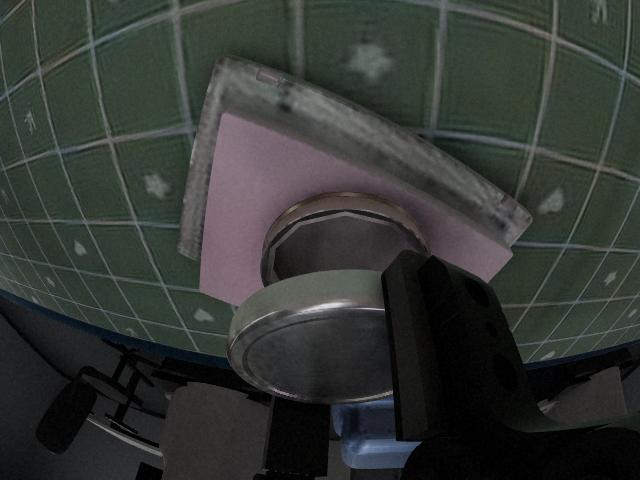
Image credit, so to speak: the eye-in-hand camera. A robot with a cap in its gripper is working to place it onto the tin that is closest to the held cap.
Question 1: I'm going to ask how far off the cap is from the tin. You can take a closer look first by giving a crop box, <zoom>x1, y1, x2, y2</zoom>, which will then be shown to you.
<zoom>170, 100, 550, 480</zoom>
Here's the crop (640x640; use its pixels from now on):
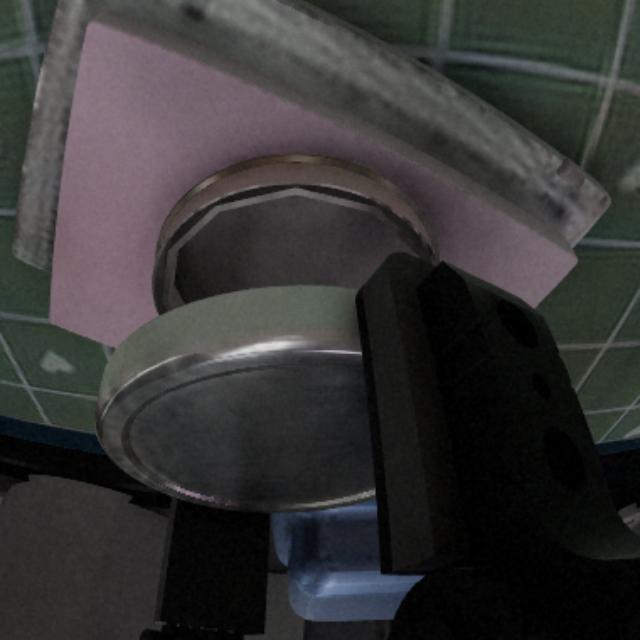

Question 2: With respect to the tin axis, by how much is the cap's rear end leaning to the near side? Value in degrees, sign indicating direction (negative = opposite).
-3

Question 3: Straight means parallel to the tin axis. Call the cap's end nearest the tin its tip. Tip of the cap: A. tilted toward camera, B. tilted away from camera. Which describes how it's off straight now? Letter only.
A
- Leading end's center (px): (289, 412)
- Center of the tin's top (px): (295, 308)
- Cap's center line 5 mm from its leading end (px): (290, 437)
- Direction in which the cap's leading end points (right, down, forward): [0.01, -0.64, 0.77]
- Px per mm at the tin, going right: 4.6
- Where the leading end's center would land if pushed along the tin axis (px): (294, 306)
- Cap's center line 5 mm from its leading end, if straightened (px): (288, 436)
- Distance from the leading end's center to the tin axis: 0.6 mm
